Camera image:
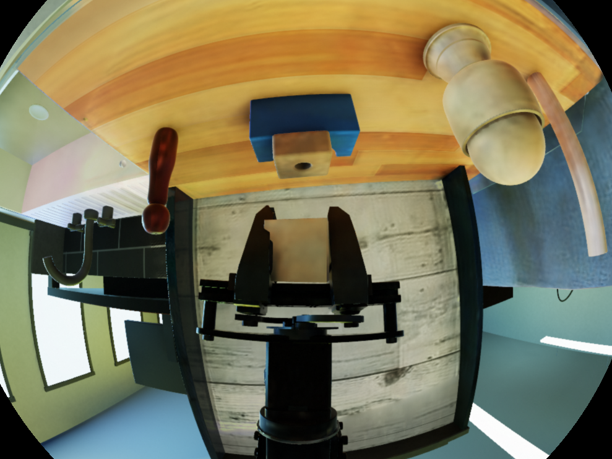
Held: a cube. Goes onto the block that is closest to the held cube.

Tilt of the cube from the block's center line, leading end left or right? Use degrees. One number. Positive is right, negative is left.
5
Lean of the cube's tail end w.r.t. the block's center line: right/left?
left
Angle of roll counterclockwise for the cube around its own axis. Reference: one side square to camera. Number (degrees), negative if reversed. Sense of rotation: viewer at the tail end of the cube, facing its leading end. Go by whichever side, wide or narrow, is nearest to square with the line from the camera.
12
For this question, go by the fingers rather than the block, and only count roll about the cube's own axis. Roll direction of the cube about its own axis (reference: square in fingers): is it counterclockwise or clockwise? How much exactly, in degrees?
counterclockwise, 11 degrees
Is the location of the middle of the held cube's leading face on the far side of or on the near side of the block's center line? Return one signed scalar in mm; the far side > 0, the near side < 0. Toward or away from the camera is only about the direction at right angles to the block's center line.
2
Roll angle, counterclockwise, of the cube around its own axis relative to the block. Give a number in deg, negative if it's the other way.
10
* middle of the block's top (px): [303, 167]
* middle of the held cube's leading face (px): [300, 224]
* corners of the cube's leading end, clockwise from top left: [264, 219], [326, 217], [331, 227], [281, 229]
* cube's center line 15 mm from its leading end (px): [300, 253]
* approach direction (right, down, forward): [-0.09, -0.97, 0.21]
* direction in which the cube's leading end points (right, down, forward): [0.01, -0.99, 0.17]
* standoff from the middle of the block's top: 31 mm
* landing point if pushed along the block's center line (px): [295, 169]
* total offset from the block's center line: 4 mm
